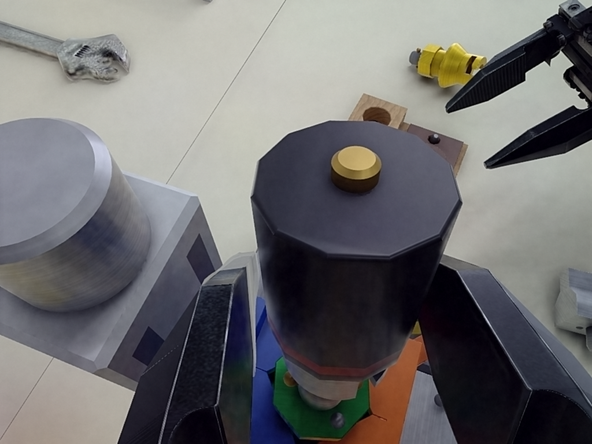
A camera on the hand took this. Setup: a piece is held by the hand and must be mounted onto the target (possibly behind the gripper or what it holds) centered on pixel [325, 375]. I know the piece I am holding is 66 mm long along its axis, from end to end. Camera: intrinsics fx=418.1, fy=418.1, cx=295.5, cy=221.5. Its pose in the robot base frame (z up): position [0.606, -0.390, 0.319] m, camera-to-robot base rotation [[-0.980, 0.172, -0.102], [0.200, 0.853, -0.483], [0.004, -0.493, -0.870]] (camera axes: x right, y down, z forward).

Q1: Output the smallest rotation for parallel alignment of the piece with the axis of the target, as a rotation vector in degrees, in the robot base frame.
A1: [-13, 1, 0]
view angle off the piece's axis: 26 deg
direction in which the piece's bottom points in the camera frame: [0.02, 0.67, 0.74]
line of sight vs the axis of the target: 10 deg

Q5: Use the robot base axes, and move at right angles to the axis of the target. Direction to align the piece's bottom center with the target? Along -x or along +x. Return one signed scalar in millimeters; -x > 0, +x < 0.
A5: -4.1
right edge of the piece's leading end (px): (390, 344)
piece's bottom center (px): (335, 344)

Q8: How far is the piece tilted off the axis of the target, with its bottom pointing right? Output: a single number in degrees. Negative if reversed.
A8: 1

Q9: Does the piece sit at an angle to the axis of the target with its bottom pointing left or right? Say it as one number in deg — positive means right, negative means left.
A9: 1

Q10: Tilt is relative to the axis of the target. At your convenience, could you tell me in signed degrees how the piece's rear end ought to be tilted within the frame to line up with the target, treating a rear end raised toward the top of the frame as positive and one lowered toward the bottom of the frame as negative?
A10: -12°

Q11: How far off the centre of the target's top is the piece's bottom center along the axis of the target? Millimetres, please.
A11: Unclear from nearly end-on: about 4 to 18 mm. A look from the side would help.

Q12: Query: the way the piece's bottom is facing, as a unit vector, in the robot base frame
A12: [0.02, 0.22, -0.98]
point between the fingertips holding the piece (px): (336, 251)
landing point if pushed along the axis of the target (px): (333, 350)
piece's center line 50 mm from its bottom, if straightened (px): (361, 275)

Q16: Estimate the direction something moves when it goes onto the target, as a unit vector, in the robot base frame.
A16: [0.00, 0.00, -1.00]

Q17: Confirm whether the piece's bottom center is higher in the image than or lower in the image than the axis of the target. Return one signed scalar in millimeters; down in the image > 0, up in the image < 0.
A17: -6.9
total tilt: 13 deg
